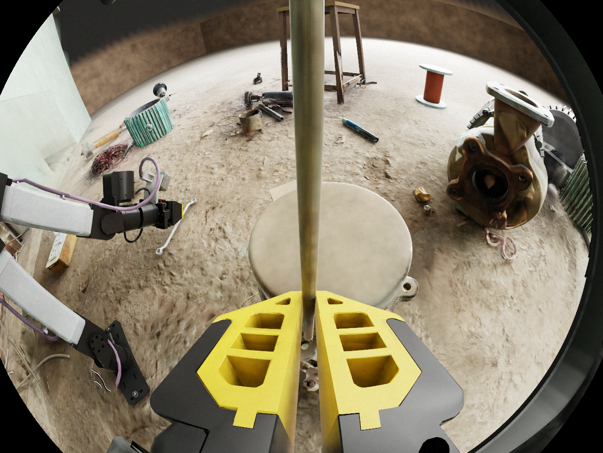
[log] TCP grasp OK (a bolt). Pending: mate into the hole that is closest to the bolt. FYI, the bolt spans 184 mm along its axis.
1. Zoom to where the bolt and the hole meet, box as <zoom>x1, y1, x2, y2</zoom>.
<zoom>250, 290, 350, 390</zoom>
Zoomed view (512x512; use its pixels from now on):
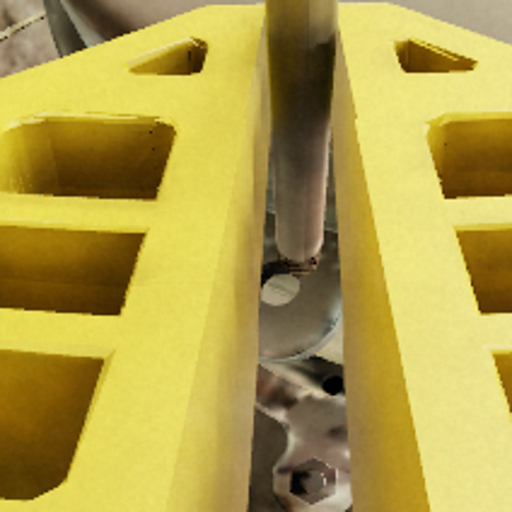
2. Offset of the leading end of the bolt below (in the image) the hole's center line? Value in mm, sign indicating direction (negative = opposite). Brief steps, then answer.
Leading end at (298, 257), hole at (276, 282)
Gap along the axis ≈ 6.7 mm
Pushed straight in, it lands at (302, 266)
Its miss has a component of 15.6 px toward the top of the picture
Scale that way ≈ 7.42 px/mm
Offset = 15.6 / 7.42 = 2.1 mm
Final answer: -2.1
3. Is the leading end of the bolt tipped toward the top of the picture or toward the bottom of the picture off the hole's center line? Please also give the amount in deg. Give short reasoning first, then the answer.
Leading end at (298, 257)
50 mm back along its center line: (300, 101)
If it were straight, that would be at (255, 147)
The difference has a component of 45.7 px toward the top of the picture
At about 11.08 px/mm, that's 45.7 / 11.08 = 4.1 mm
Its upper end leans asin(4.1 / 50) = 5° that way, so its leading end points toward the bottom of the picture
Final answer: Down, 5°
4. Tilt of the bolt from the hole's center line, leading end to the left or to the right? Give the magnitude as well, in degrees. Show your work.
Leading end at (298, 257)
50 mm back along its center line: (300, 101)
If it were straight, that would be at (255, 147)
The difference has a component of 45.0 px to the right
At about 11.81 px/mm, that's 45.0 / 11.81 = 3.8 mm
Its upper end leans asin(3.8 / 50) = 4° that way, so its leading end points to the left
Final answer: Left, 4°
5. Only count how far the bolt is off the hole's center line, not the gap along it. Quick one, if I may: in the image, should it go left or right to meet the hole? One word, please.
left
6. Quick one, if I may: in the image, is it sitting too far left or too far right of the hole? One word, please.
right
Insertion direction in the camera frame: [0.10, 0.63, 0.77]
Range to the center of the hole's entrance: 15.5 cm
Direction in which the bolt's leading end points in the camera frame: [0.02, 0.70, 0.72]
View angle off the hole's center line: 11°
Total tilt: 6°
